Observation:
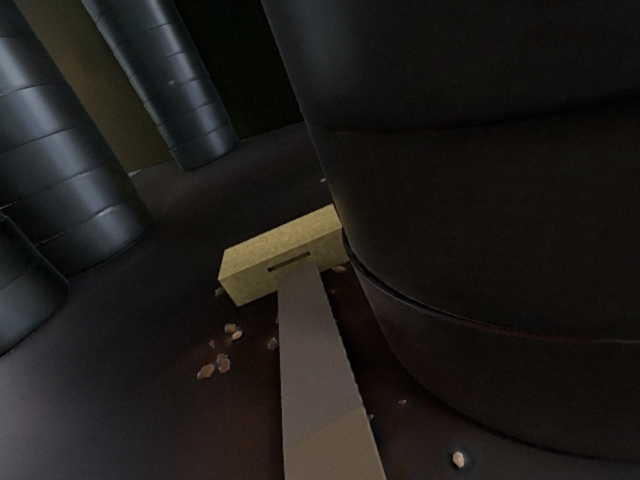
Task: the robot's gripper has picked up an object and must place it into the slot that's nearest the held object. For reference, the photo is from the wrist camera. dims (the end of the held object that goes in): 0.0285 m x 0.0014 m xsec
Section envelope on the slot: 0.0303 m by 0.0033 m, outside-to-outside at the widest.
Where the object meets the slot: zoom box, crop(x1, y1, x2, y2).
crop(190, 180, 450, 440)
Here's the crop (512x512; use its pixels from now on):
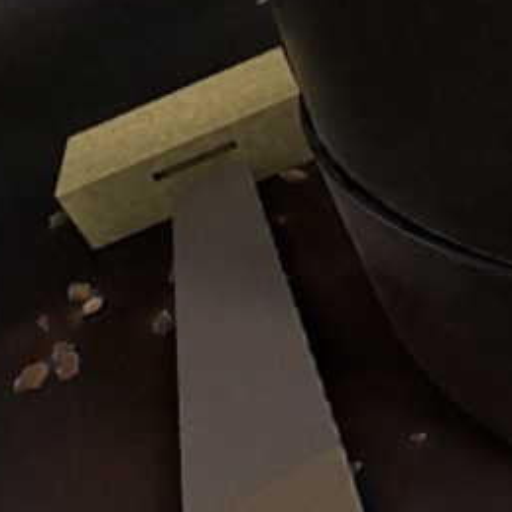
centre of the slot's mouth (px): [194, 161]
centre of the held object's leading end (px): [208, 177]
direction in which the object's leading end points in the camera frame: [-0.15, -0.36, 0.92]
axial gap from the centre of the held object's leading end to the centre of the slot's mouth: 6 mm
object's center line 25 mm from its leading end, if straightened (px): [214, 224]
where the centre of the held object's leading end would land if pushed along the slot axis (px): [207, 168]
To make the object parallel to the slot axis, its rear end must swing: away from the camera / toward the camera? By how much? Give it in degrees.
7° away
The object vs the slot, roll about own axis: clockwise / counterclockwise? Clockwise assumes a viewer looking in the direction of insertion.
counterclockwise
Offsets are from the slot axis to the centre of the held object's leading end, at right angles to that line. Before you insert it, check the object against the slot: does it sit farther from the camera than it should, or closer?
Farther
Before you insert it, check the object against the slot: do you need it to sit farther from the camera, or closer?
Closer
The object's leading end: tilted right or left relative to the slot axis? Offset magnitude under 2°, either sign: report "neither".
neither
